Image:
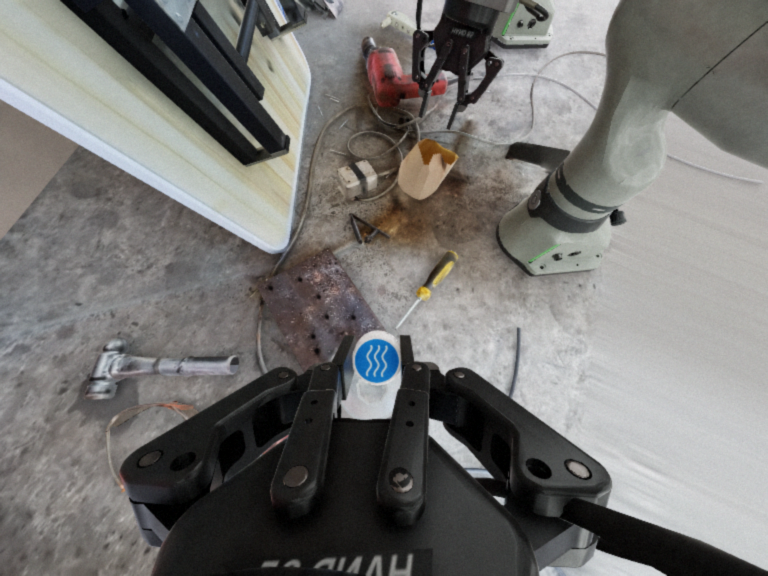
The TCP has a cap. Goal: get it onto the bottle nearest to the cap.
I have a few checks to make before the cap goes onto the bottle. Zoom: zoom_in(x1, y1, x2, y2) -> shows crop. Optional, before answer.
zoom_in(300, 290, 460, 450)
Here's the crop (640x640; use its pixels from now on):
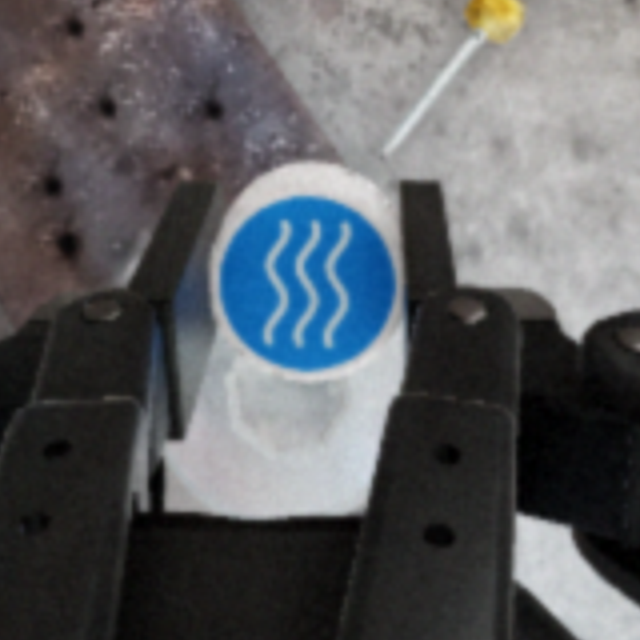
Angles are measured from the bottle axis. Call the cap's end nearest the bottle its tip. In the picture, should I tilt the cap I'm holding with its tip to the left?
Yes
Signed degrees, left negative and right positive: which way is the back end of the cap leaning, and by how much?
-5°
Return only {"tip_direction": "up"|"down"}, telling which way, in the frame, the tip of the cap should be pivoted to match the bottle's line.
{"tip_direction": "down"}
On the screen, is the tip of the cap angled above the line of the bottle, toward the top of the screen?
Yes
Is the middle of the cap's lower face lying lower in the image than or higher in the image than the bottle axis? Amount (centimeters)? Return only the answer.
higher, 2.32 cm
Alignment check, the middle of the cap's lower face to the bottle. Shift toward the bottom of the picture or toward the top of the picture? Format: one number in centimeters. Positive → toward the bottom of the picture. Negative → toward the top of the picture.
2.32
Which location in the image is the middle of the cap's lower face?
(312,257)
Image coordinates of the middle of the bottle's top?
(288,391)
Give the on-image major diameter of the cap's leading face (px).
193 px
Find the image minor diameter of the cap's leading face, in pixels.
189 px
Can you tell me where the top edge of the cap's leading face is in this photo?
(310,161)
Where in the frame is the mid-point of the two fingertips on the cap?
(312,234)
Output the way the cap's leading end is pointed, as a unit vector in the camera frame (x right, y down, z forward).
[0.04, -0.01, 1.00]
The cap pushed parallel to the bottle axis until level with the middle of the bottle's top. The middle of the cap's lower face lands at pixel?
(305,272)
